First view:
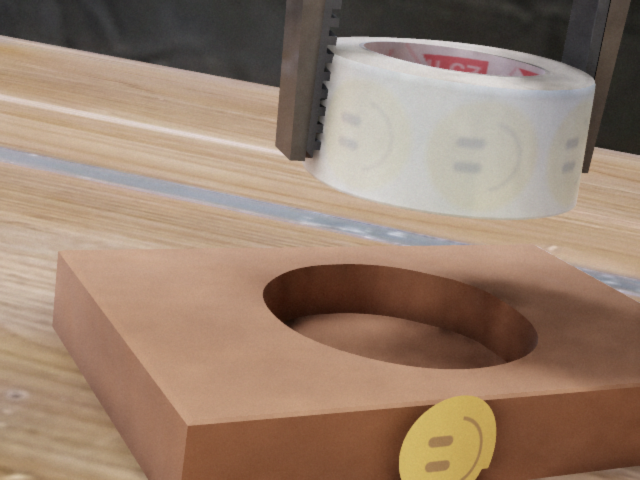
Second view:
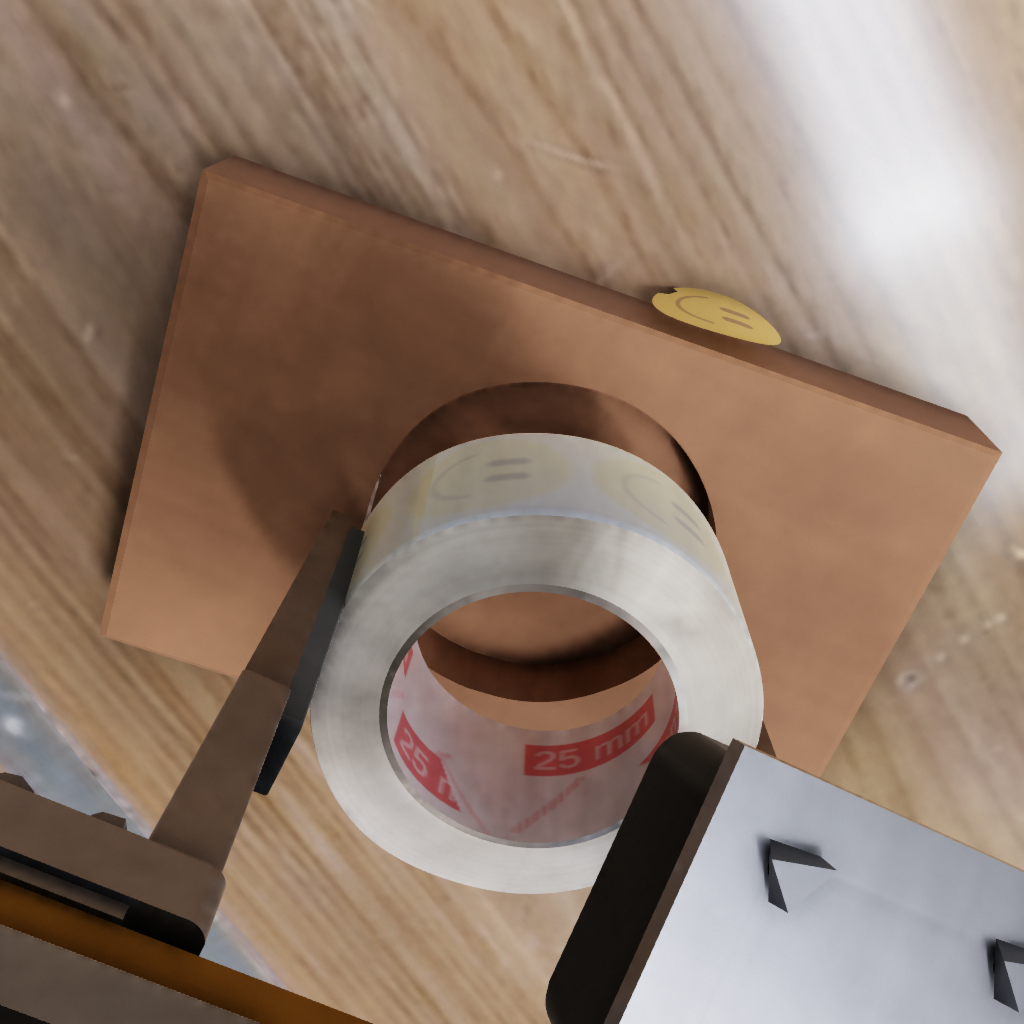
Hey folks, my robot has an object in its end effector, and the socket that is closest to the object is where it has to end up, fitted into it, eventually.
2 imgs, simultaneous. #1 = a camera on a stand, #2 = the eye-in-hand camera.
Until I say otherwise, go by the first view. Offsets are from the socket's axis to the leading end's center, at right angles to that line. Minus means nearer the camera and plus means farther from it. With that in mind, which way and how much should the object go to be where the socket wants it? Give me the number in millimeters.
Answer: +3.7 mm
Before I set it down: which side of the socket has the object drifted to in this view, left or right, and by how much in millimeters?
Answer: Right, 3.7 millimeters
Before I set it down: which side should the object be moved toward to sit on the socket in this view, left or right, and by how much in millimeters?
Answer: Left, 3.7 millimeters
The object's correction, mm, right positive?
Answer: -3.7 mm
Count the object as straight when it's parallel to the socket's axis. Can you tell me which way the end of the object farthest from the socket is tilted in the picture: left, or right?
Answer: Left
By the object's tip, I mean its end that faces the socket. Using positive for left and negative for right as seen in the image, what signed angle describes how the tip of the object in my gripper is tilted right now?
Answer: -2°
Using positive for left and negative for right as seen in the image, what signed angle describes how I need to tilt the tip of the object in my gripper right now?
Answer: 2°
